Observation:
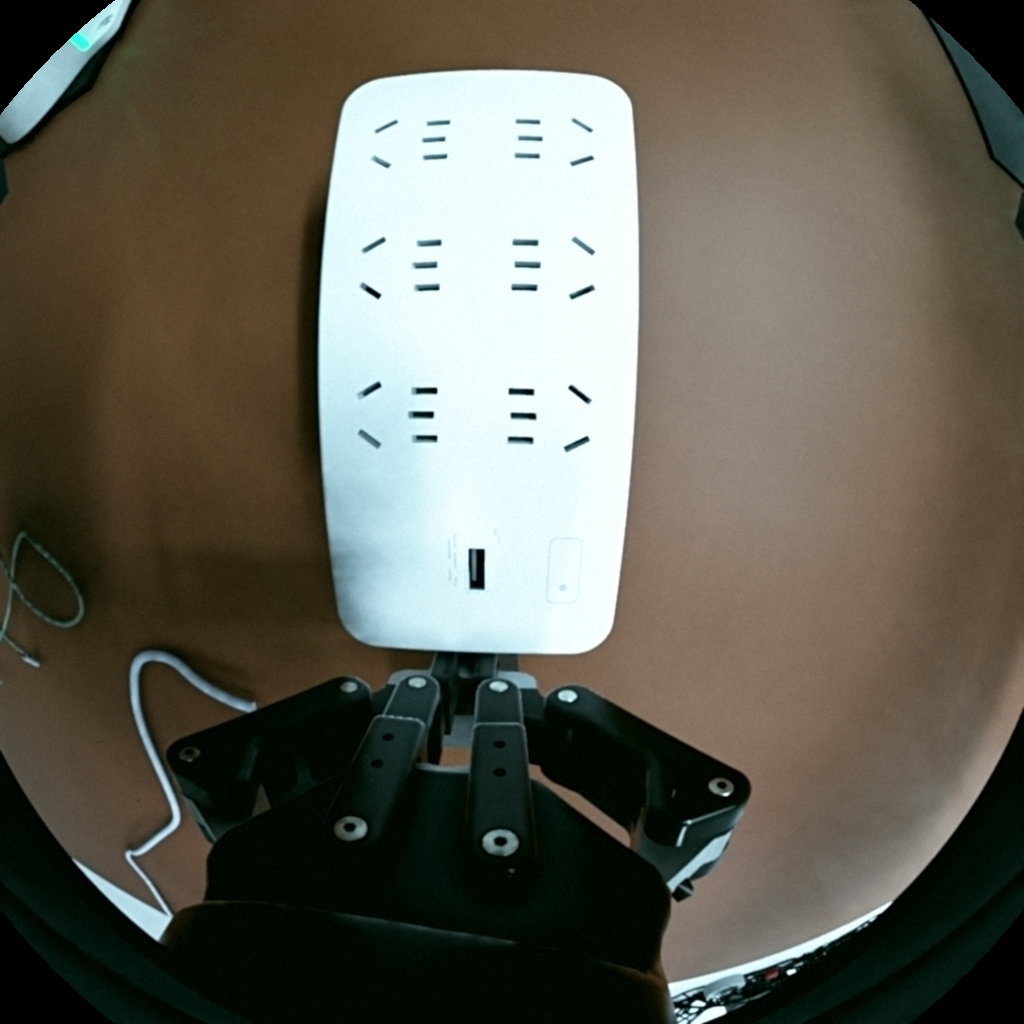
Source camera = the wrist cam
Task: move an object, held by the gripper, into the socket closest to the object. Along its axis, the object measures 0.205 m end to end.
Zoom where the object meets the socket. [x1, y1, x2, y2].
[400, 550, 550, 700]
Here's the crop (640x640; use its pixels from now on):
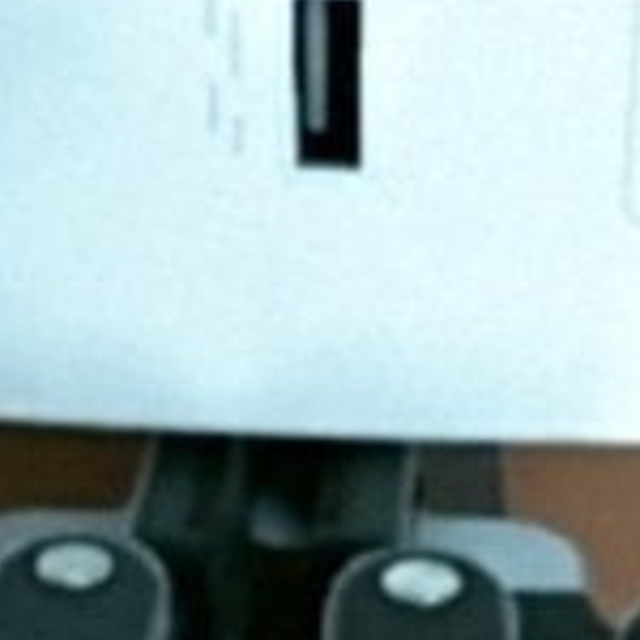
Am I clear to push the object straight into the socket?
Not yet. Swing the object's tail end 4.2 degrees to the far side, pivoting on its leading end. Then push it straight in.
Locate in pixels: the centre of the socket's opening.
(303, 614)
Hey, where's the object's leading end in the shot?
(297, 521)
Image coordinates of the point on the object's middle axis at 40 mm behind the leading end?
(288, 100)
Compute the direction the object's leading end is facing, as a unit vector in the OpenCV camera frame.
[-0.03, 0.96, 0.28]
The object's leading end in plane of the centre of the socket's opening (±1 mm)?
no
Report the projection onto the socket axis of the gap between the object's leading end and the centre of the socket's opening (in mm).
9.9 mm
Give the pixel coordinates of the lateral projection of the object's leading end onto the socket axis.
(299, 522)
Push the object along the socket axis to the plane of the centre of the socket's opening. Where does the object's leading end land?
(301, 613)
